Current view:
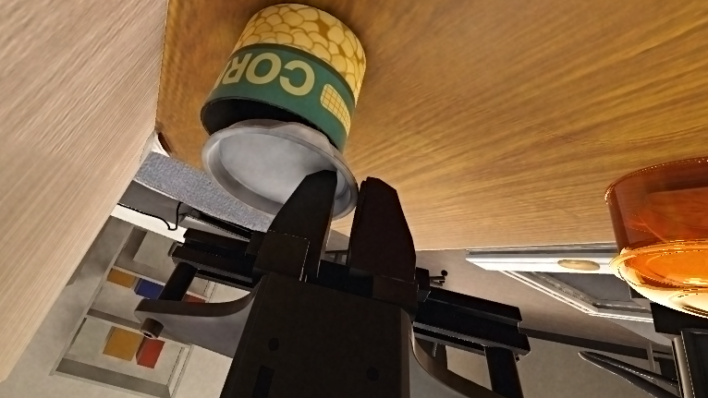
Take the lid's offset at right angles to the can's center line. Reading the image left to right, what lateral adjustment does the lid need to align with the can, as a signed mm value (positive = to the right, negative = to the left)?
-9.1 mm
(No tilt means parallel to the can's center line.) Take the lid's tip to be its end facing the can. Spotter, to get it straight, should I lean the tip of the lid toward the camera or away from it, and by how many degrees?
Toward the camera, 11°
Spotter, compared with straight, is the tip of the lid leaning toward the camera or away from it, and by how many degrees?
Away from the camera, 11°
